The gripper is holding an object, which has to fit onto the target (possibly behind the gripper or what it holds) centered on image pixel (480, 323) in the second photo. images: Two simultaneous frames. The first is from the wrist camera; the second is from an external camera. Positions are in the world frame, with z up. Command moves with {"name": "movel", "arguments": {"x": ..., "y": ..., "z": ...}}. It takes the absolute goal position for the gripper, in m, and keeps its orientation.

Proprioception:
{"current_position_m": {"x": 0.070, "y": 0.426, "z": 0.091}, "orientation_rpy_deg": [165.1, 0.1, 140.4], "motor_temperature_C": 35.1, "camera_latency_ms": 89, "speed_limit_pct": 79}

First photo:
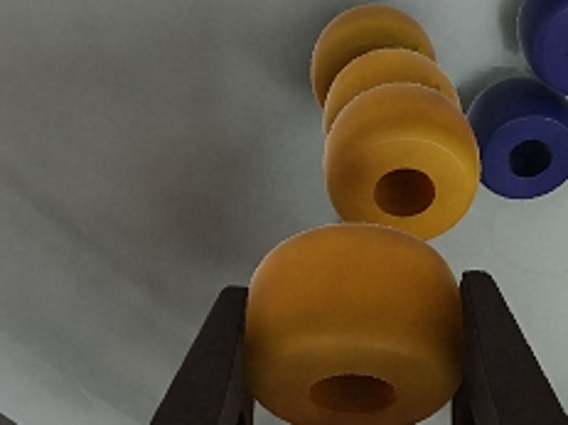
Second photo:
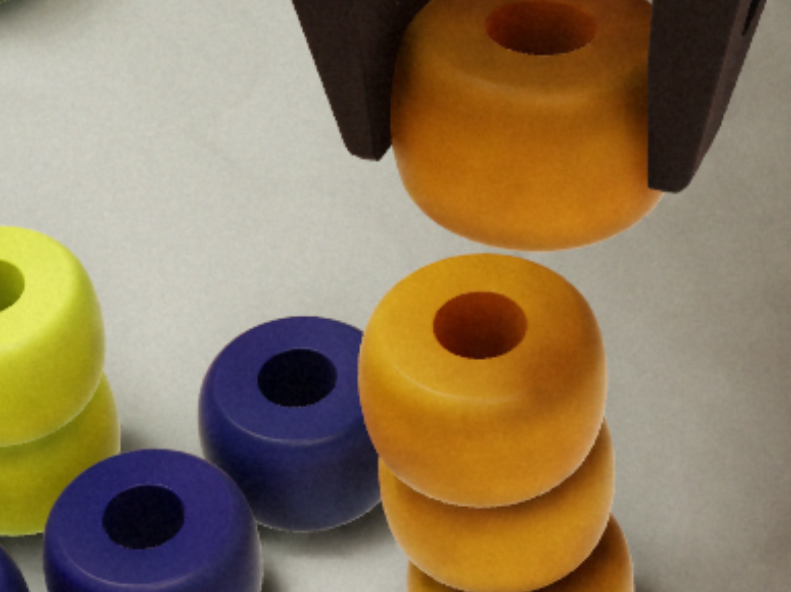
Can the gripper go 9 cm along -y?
{"name": "movel", "arguments": {"x": 0.070, "y": 0.336, "z": 0.091}}
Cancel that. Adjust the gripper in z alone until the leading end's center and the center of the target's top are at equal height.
{"name": "movel", "arguments": {"x": 0.070, "y": 0.426, "z": 0.061}}
